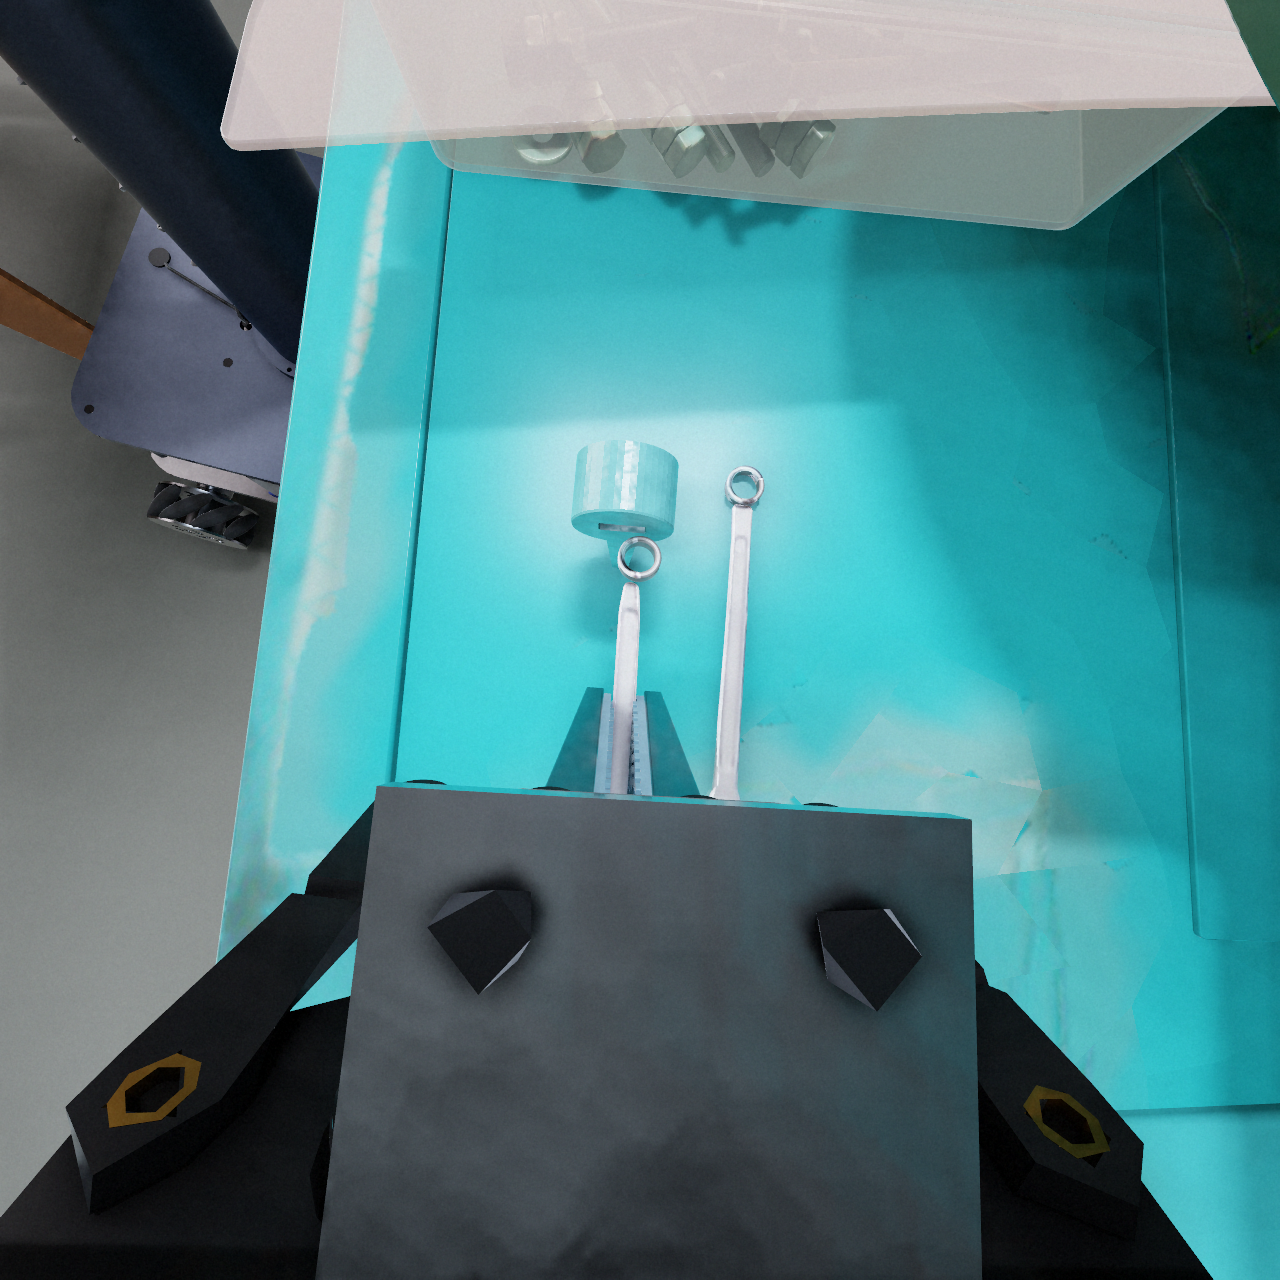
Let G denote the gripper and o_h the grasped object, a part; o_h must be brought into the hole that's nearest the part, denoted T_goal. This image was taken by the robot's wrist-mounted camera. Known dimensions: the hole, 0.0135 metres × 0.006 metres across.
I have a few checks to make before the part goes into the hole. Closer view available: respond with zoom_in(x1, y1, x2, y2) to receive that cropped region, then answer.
zoom_in(540, 500, 720, 680)
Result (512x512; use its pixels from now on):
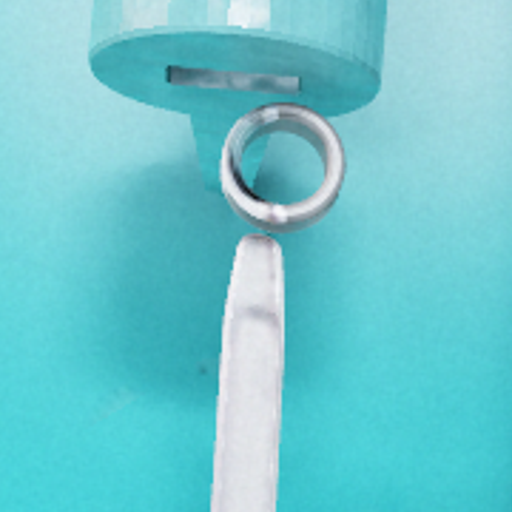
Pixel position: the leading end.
(286, 108)
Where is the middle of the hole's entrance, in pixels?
(234, 80)
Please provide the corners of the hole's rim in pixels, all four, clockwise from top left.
(165, 65), (304, 77), (301, 95), (166, 83)
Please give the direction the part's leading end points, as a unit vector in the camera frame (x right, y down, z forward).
[0.06, -0.98, 0.19]
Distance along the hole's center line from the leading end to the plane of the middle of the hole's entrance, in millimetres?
2 mm
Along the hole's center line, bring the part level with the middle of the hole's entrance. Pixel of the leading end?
(288, 85)
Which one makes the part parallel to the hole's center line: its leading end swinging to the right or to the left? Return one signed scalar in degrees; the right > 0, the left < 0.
1
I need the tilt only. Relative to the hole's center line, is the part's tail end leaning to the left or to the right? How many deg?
Right, 1 degree
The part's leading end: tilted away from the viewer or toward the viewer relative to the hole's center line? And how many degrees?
Away, 5 degrees
